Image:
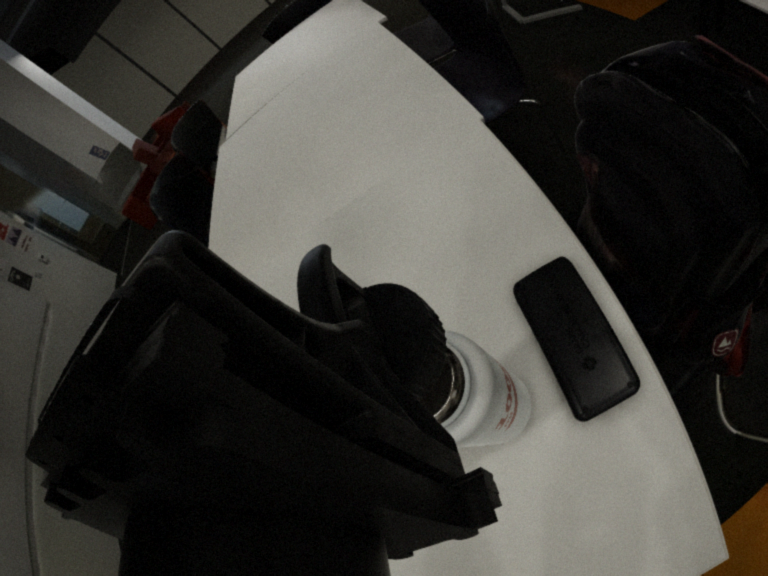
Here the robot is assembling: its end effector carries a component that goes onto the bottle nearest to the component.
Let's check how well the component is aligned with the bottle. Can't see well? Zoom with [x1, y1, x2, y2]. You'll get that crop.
[240, 210, 530, 500]
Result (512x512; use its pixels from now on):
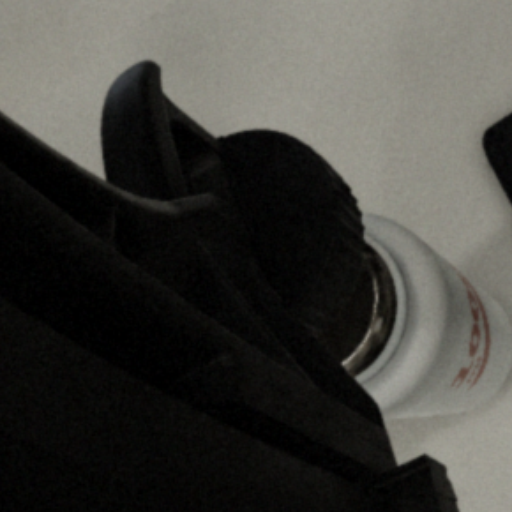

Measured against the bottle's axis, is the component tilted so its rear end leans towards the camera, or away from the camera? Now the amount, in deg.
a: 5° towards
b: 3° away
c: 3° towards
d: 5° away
b

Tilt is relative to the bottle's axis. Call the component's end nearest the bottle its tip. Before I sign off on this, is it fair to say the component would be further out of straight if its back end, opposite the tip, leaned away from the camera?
Yes

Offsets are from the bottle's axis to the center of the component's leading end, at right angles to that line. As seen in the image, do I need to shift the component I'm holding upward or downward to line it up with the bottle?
downward

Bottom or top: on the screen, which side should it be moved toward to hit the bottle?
bottom

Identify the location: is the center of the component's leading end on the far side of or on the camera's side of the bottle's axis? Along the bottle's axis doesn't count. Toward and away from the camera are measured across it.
camera's side

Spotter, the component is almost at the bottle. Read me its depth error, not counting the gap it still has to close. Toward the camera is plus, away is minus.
+2 mm

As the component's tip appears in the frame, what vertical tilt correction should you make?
Tip tilted up

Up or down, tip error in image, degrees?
Down 4°
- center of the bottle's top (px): (304, 301)
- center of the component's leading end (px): (266, 254)
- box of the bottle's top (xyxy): [238, 226, 377, 379]
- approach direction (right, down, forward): [0.51, 0.37, 0.78]
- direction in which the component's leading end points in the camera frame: [0.52, 0.43, 0.74]
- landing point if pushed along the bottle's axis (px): (318, 276)
